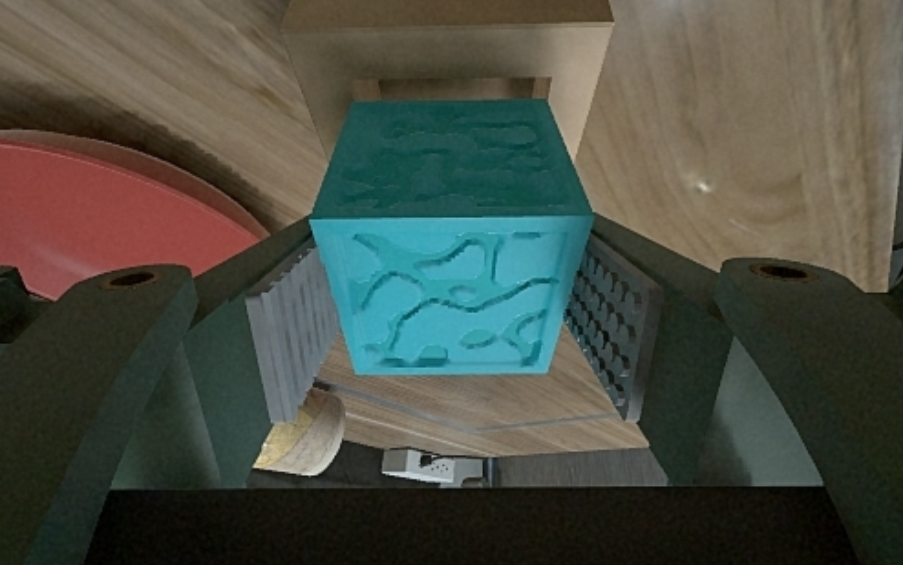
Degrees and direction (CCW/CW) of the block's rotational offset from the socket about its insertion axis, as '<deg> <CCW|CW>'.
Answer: 2 CW
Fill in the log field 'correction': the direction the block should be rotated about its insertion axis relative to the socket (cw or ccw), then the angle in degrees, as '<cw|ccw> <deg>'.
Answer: ccw 2
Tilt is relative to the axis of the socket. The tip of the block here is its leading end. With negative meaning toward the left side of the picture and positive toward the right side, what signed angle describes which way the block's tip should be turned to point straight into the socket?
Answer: +3°
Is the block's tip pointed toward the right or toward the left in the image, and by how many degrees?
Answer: Toward the left, 3°
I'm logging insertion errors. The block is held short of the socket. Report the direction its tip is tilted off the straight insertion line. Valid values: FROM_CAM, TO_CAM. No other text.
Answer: FROM_CAM
